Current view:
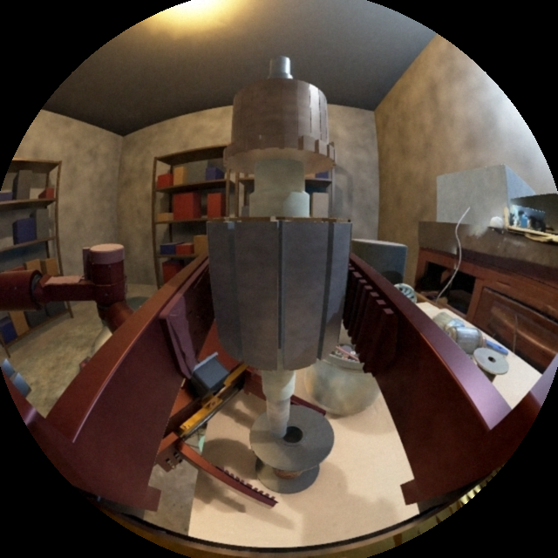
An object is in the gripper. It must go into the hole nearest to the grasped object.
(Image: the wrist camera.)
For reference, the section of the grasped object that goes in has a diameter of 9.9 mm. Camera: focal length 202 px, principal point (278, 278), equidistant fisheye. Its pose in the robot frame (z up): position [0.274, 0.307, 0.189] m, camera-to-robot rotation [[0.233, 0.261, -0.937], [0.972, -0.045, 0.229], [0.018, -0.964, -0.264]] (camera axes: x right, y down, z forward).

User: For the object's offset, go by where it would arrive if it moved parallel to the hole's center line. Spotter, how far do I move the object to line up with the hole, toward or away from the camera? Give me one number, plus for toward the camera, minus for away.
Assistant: -2.2 mm
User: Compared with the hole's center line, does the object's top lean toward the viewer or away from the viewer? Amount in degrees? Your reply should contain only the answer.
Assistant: toward, 3°
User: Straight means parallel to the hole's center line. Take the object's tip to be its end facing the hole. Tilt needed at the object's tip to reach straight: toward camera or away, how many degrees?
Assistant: Toward, 3°
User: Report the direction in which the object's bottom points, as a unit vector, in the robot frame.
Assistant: [-0.04, 0.02, -1.00]
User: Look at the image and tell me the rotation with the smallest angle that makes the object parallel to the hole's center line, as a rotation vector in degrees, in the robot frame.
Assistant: [-1, -2, 0]
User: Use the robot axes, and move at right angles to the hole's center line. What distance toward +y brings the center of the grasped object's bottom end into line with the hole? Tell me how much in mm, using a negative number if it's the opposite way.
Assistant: +9.3
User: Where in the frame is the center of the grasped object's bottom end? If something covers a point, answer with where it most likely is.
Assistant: (278, 432)
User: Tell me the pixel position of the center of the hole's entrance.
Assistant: (292, 434)
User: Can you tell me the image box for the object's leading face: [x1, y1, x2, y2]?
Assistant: [270, 425, 286, 438]
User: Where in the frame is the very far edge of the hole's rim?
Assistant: (292, 426)
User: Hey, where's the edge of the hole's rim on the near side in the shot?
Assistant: (291, 442)
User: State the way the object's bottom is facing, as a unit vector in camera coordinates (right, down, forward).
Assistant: [-0.01, 0.95, 0.31]
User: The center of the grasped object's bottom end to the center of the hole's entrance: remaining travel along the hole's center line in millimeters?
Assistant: 5.6 mm
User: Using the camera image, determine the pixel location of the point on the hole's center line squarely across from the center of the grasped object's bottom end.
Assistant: (292, 430)
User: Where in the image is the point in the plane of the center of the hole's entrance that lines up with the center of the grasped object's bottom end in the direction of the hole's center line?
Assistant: (278, 436)
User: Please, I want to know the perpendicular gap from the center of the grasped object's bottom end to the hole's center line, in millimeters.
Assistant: 9.4 mm
